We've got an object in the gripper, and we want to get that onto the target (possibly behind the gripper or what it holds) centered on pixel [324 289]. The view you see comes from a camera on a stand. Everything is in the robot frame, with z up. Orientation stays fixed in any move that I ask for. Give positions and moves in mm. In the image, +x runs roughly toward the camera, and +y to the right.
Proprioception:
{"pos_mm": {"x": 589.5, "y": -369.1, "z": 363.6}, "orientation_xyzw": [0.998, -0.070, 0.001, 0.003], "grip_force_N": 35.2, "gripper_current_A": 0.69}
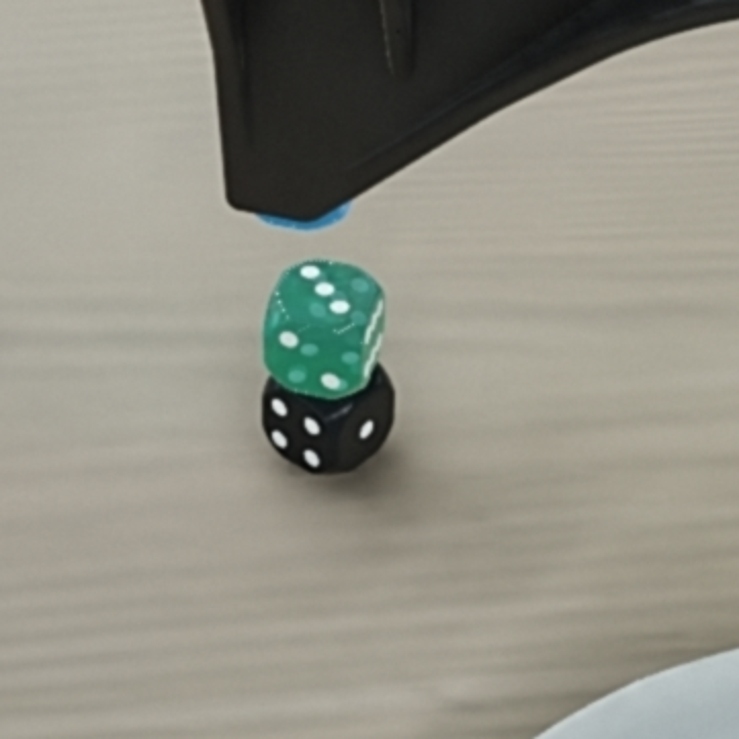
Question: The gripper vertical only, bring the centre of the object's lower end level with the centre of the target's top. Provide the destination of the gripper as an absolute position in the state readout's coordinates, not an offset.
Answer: {"x": 589.5, "y": -369.1, "z": 349.1}
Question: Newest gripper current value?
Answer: 0.69 A
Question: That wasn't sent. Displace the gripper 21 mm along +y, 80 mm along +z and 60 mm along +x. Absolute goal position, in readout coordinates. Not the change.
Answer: {"x": 649.5, "y": -348.1, "z": 443.6}
